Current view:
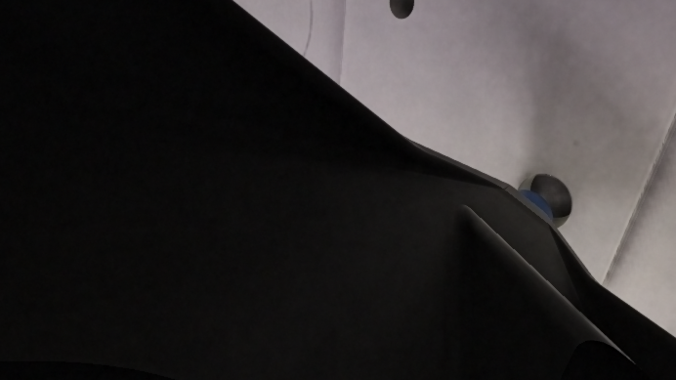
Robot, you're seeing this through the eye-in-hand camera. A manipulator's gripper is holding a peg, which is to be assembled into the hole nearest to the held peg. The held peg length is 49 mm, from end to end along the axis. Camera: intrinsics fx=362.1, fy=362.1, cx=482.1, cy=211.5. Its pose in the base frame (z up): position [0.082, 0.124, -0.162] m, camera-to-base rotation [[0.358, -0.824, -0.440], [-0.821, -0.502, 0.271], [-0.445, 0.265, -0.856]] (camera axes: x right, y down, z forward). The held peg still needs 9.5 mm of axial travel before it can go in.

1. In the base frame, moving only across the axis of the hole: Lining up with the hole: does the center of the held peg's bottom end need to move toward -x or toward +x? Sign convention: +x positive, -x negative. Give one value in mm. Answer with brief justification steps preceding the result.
Move to the right ≈ 2.2 mm, along [0.40, -0.92, 0.00]
Move toward the bottom of the picture ≈ -2.4 mm, along [-0.92, -0.40, 0.00]
x: 2.2 × 0.4 + -2.4 × -0.92 = 3.1 mm
Final answer: 3.1
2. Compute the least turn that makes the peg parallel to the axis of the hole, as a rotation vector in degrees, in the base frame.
[-3, -7, 0]
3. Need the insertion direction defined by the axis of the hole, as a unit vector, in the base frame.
[0.00, 0.00, -1.00]
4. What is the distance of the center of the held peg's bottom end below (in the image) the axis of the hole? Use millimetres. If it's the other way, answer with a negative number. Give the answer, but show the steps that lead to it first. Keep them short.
Leading end at x=523, y=218, hole at x=542, y=202
Gap along the axis ≈ 9.5 mm
Pushed straight in, it lands at x=534, y=209
Its miss has a component of 7.8 px toward the bottom of the picture
Scale that way ≈ 3.28 px/mm
Offset = 7.8 / 3.28 = 2.4 mm
Final answer: 2.4
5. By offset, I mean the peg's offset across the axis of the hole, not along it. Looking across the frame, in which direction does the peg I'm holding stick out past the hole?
To the left.
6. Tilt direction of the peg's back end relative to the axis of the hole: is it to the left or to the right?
Right
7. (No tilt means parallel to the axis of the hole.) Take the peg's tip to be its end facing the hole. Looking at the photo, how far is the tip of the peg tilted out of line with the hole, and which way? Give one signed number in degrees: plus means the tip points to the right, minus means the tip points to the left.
-6°
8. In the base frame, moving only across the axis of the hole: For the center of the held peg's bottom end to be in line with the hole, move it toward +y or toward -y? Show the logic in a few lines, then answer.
Move to the right ≈ 2.2 mm, along [0.40, -0.92, 0.00]
Move toward the bottom of the picture ≈ -2.4 mm, along [-0.92, -0.40, 0.00]
y: 2.2 × -0.92 + -2.4 × -0.4 = -1.1 mm
Final answer: -y
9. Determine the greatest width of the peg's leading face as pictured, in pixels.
59 px
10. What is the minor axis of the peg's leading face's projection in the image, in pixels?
56 px
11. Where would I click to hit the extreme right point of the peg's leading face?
x=553, y=222
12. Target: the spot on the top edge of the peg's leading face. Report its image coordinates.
x=525, y=189
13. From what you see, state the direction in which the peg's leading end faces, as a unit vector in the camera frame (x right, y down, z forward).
[0.35, -0.19, 0.92]
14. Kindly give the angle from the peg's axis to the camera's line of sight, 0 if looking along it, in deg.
18 degrees
